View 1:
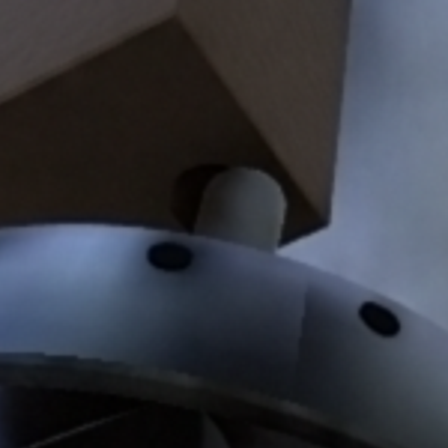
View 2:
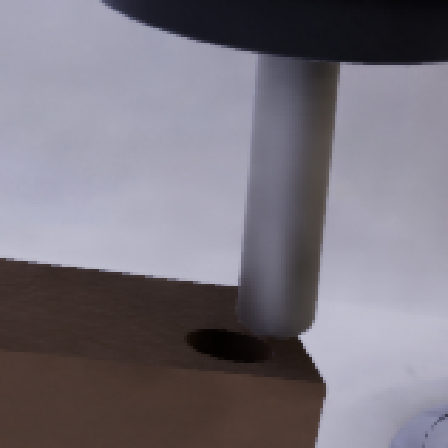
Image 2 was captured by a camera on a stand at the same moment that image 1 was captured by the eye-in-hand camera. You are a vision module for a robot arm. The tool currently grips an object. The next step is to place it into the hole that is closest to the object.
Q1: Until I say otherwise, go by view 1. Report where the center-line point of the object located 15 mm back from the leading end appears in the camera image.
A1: [220, 303]

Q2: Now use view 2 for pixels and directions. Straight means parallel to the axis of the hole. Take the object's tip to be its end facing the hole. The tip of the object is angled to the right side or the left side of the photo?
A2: It is angled to the right side.

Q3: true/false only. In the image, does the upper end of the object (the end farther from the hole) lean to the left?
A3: true

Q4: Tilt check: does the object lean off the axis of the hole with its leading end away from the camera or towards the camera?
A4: away

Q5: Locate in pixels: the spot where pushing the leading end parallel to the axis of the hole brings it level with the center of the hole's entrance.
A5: [271, 347]

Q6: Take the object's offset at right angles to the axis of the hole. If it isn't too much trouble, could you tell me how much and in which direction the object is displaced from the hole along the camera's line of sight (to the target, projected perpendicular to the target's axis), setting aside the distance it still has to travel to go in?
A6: 2 mm away from the camera

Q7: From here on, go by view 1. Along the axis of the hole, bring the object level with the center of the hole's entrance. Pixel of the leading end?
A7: [248, 179]

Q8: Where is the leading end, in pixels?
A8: [246, 192]

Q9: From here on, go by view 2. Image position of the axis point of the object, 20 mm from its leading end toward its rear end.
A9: [292, 130]

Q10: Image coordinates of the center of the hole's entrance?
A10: [230, 345]

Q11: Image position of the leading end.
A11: [274, 327]

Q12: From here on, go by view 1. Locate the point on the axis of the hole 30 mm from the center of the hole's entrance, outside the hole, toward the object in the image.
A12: [176, 411]

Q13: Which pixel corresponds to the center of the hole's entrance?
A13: [214, 201]

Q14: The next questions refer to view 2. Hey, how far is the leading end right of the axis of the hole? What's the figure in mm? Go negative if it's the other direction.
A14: 4

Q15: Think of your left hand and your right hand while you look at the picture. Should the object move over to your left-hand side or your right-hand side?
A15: It should move over to the left-hand side.

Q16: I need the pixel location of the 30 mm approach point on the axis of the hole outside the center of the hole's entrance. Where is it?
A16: [283, 39]
